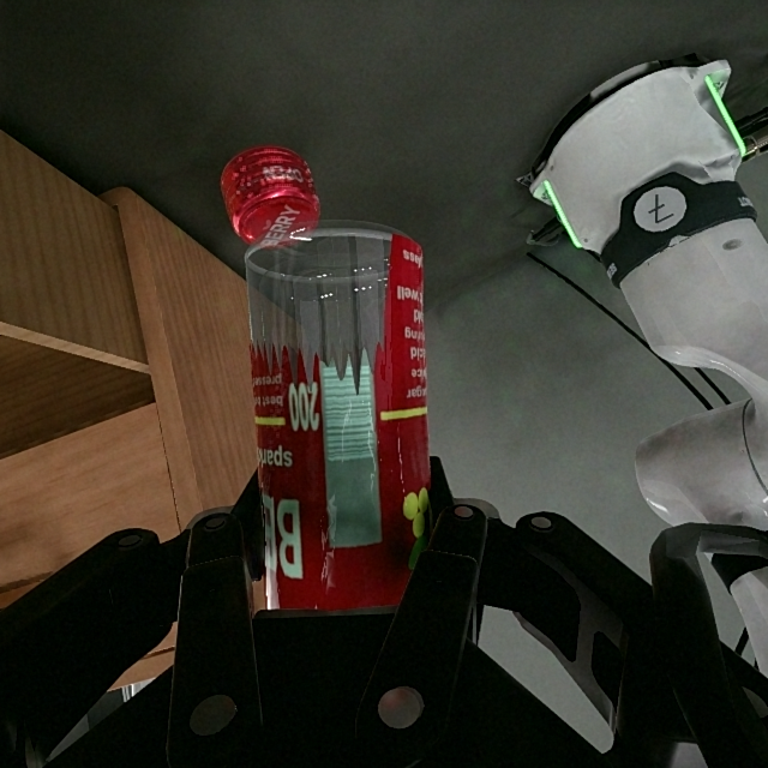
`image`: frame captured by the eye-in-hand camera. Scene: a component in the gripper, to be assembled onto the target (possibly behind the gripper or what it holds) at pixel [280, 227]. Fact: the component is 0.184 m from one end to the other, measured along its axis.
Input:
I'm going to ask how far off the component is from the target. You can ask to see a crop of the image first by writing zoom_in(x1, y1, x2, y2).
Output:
zoom_in(150, 140, 570, 560)
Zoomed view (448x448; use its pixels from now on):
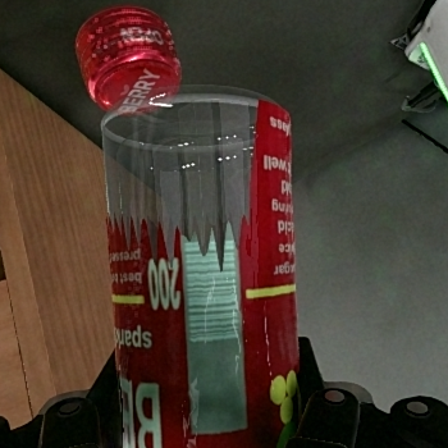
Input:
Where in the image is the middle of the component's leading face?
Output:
(196, 112)
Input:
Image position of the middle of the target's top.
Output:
(138, 93)
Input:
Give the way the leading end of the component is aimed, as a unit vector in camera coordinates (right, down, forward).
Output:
[-0.05, -1.00, 0.00]
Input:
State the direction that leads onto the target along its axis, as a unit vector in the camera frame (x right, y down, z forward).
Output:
[-0.30, -0.93, 0.22]
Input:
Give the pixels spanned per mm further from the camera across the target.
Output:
2.1
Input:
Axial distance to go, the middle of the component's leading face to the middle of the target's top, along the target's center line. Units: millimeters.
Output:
10.1 mm
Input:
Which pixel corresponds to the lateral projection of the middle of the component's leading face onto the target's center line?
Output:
(147, 123)
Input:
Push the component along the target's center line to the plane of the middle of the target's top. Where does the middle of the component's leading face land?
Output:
(186, 83)
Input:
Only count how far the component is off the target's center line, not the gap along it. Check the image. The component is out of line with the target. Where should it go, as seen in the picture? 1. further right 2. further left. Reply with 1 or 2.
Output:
2
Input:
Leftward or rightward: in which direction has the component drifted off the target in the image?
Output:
Rightward
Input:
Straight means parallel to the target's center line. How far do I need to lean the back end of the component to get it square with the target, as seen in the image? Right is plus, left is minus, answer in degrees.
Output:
14°
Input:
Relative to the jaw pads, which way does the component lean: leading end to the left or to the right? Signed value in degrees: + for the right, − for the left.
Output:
-1
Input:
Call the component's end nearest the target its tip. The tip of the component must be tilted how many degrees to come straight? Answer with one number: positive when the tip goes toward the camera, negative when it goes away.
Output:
-13°
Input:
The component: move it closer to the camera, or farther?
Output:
Closer
